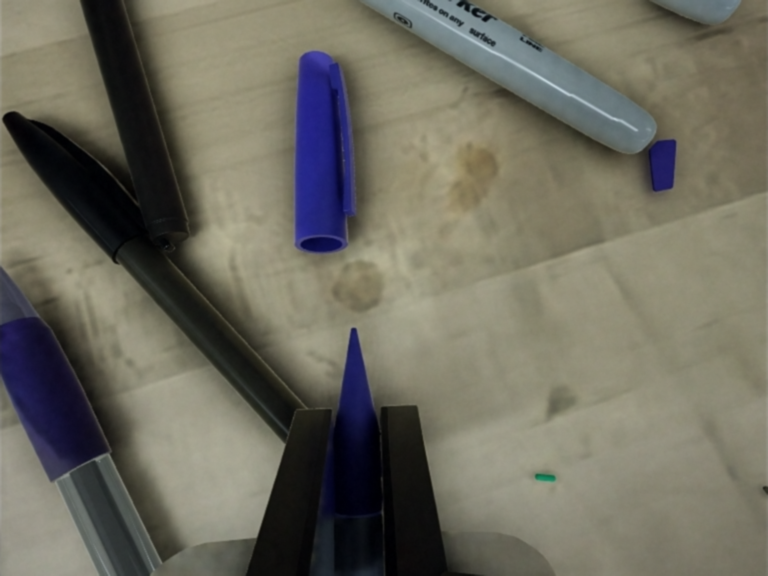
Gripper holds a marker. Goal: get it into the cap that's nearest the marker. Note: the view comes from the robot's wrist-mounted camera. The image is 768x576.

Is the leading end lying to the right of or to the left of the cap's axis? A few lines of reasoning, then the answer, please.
Leading end at (353, 327), cap at (321, 244)
Gap along the axis ≈ 20.7 mm
Pushed straight in, it lands at (349, 227)
Its miss has a component of 28.3 px to the right
Scale that way ≈ 4.72 px/mm
Offset = 28.3 / 4.72 = 6.0 mm
=> Right

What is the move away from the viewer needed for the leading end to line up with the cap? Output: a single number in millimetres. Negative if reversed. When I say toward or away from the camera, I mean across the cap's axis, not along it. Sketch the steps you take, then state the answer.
Leading end at (353, 327), cap at (321, 244)
Gap along the axis ≈ 20.7 mm
Pushed straight in, it lands at (349, 227)
Its miss has a component of 16.5 px toward the viewer
Scale that way ≈ 1.74 px/mm
Offset = 16.5 / 1.74 = 9.5 mm
=> 9.5
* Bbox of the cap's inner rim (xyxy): [300, 236, 342, 251]
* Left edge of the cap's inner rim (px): (300, 245)
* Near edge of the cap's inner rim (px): (320, 236)
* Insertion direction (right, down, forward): [-0.06, -0.96, 0.26]
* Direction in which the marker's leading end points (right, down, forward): [-0.05, -0.97, 0.25]
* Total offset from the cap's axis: 11.2 mm
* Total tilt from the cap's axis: 1°
